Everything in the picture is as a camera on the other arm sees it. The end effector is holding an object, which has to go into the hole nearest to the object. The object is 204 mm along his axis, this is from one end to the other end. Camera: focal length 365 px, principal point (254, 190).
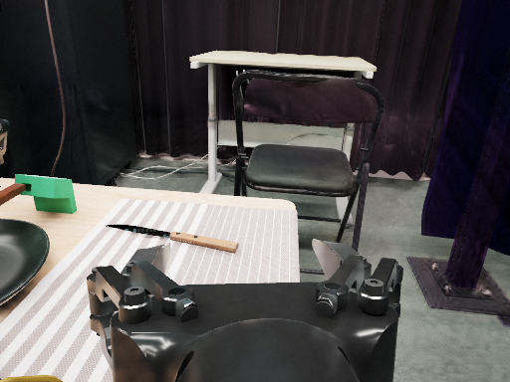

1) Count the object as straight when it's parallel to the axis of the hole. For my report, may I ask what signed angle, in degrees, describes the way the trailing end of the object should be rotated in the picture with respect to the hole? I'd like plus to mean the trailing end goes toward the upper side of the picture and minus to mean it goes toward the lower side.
+20°
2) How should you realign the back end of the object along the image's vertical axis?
Tilt it up
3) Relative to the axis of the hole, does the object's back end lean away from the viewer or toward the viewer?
Toward
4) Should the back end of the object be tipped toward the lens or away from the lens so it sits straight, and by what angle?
Away from the lens, 6°
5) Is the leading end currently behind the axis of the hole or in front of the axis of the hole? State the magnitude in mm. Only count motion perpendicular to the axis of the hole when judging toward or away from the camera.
0.0 mm
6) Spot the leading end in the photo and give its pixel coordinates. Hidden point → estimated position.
(19, 186)
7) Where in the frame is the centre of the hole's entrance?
(25, 187)
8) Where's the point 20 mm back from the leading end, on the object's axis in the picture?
(11, 191)
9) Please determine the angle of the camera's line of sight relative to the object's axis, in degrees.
36
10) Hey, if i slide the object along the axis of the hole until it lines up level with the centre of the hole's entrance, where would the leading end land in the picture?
(25, 186)
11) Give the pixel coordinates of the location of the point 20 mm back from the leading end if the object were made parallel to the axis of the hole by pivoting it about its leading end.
(9, 186)
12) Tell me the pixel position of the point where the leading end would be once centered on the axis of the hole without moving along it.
(19, 187)
